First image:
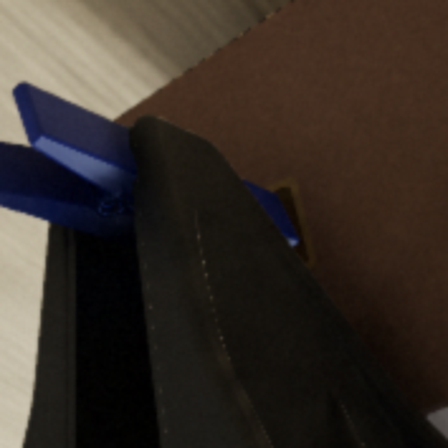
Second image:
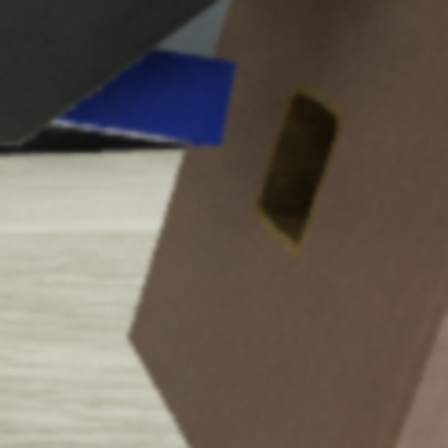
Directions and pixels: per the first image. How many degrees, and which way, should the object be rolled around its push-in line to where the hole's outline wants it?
15° clockwise.
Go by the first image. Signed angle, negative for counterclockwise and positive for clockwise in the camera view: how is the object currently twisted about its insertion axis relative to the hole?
-15°
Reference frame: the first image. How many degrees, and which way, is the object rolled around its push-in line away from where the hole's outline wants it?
15° counterclockwise.
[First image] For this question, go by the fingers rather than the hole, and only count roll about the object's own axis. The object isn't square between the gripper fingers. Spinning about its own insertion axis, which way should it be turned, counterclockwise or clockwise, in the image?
clockwise
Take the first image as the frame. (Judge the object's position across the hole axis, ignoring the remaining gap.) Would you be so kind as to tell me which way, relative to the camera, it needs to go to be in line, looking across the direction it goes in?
Away from the camera
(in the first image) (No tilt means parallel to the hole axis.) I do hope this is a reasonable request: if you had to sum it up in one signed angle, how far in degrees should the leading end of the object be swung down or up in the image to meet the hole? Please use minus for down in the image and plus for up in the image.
+5°
